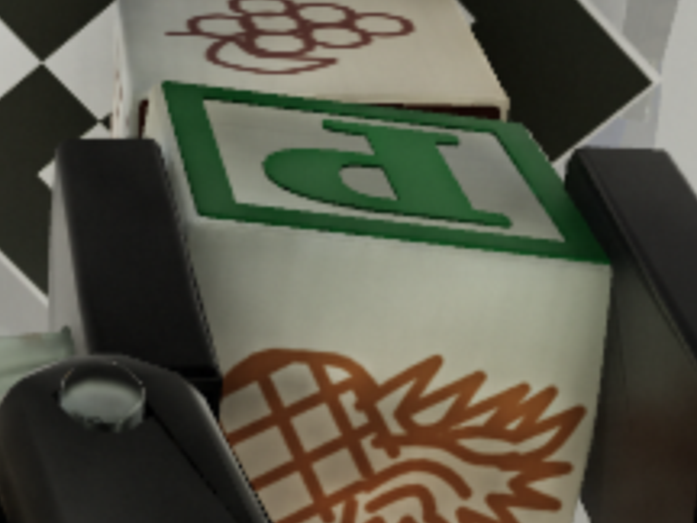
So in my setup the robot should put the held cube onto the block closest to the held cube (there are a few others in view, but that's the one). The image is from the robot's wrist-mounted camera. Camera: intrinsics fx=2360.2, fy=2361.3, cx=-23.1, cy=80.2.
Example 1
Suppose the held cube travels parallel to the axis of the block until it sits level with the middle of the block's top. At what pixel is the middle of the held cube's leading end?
(305, 262)
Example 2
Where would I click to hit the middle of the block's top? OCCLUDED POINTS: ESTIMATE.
(309, 268)
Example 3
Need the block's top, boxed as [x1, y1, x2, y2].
[116, 90, 513, 436]
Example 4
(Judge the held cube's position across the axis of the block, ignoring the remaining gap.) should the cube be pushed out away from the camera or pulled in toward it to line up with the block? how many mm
pushed out away from the camera, 0.6 mm
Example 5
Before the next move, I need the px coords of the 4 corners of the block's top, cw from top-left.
(129, 90), (513, 97), (479, 436), (116, 428)
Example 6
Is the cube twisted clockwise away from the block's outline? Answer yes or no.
Yes
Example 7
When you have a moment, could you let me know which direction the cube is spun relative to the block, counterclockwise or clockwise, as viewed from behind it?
Clockwise
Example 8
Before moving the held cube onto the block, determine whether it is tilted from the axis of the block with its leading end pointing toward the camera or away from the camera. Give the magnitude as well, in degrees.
2 degrees away
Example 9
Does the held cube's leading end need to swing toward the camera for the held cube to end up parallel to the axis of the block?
yes
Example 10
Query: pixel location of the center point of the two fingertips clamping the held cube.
(350, 263)
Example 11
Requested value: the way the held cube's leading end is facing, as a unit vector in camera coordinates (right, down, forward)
[-0.01, -0.31, 0.95]
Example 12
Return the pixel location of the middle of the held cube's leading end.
(308, 274)
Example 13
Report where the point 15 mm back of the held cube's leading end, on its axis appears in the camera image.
(338, 354)
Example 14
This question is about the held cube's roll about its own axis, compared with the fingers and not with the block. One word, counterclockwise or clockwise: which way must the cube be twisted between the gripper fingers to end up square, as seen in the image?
counterclockwise
